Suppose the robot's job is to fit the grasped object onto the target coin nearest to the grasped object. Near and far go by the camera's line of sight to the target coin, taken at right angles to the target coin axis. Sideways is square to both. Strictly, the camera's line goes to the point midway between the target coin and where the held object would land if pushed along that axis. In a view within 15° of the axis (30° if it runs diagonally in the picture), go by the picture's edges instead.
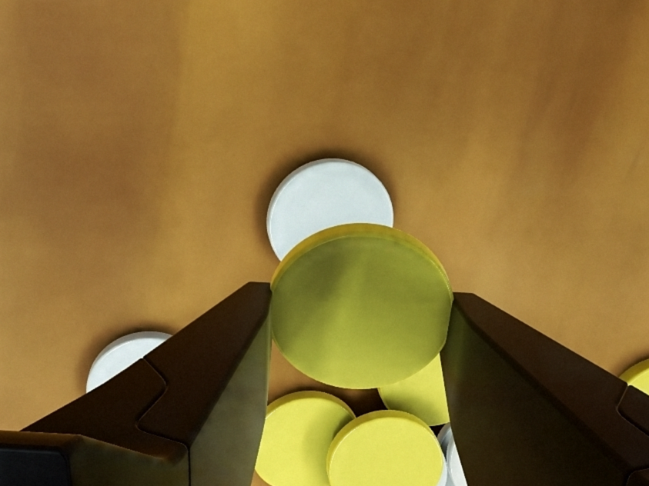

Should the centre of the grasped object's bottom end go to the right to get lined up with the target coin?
Yes

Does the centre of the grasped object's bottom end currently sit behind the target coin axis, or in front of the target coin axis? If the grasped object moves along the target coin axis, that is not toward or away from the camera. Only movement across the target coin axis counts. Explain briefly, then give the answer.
Leading end at [358, 303], target coin at [331, 224]
Gap along the axis ≈ 45.9 mm
Pushed straight on, it lands at [308, 213]
Its miss has a component of 20.9 px toward the viewer
Scale that way ≈ 4.22 px/mm
Offset = 20.9 / 4.22 = 5.0 mm
Answer: In front

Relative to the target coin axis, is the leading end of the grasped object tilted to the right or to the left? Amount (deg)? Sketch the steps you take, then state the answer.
Leading end at [358, 303]
10 mm back along its center line: [361, 340]
If it were straight, that would be at [375, 333]
The difference has a component of 15.5 px to the left
At about 7.0 px/mm, that's 15.5 / 7.0 = 2.2 mm
Its rear end leans asin(2.2 / 10) = 13° that way, so its leading end points to the right
Answer: 13° right
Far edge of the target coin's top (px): [361, 274]
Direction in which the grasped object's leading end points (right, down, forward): [0.06, -0.44, 0.90]
